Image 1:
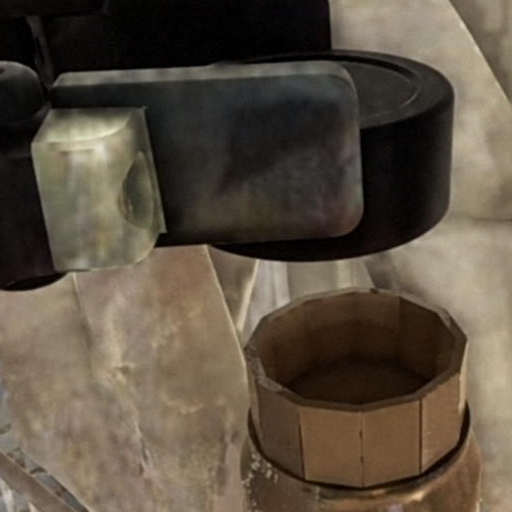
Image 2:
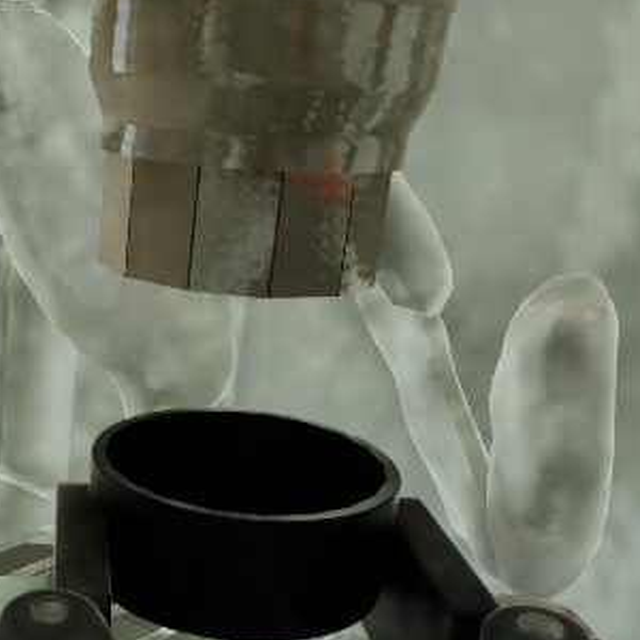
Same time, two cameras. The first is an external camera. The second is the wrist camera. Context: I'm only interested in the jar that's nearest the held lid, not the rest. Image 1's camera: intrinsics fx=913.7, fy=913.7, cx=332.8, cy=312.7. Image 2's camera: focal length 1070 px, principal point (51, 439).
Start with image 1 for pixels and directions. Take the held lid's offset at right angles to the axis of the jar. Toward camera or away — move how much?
3 mm toward the camera.
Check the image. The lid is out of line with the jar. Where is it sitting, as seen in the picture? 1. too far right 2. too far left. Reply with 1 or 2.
2
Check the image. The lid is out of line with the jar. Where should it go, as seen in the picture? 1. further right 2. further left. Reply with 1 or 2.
1
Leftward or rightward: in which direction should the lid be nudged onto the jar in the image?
Rightward
